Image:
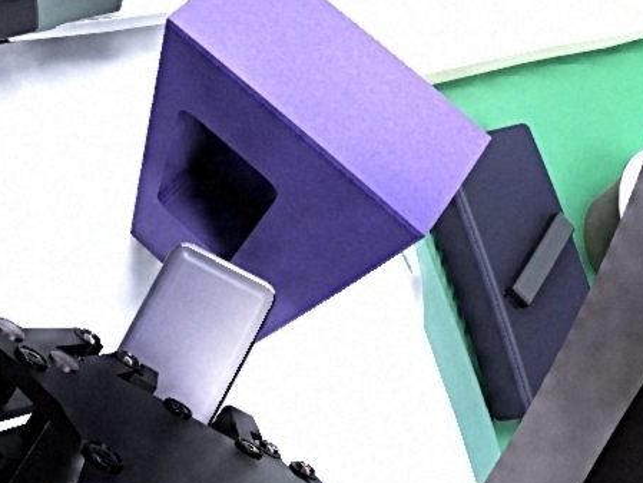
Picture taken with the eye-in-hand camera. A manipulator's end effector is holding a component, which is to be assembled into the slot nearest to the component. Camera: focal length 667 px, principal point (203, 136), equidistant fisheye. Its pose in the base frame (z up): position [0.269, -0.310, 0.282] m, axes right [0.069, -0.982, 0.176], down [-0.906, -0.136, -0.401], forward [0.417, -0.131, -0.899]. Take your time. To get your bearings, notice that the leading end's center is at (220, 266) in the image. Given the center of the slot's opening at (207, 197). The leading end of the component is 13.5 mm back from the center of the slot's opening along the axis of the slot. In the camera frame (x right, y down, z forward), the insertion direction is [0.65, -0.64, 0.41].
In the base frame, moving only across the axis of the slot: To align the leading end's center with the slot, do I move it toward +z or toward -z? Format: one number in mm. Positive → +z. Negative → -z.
-1
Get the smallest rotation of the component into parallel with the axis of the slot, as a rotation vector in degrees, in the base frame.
[8, 11, -15]
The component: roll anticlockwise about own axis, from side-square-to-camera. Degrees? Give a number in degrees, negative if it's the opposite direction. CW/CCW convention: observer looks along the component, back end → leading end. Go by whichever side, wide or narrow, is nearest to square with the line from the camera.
-4
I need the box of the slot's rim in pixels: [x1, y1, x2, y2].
[156, 104, 281, 264]
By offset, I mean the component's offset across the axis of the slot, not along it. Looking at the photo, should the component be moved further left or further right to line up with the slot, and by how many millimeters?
Further left, 16 mm
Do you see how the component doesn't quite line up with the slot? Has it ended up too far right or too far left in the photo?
It's ended up too far right.
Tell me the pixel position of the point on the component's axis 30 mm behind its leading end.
(170, 359)
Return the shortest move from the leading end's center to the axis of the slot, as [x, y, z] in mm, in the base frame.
[10.0, 13.0, -1.3]
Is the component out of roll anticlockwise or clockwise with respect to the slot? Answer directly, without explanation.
Clockwise
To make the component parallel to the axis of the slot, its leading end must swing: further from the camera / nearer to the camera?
Further
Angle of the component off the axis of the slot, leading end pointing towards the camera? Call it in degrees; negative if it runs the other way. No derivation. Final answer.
13
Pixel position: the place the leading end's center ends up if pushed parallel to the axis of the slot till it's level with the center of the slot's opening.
(250, 233)
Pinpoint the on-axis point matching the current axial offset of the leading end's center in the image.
(177, 228)
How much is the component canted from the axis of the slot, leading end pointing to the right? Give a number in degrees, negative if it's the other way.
-16
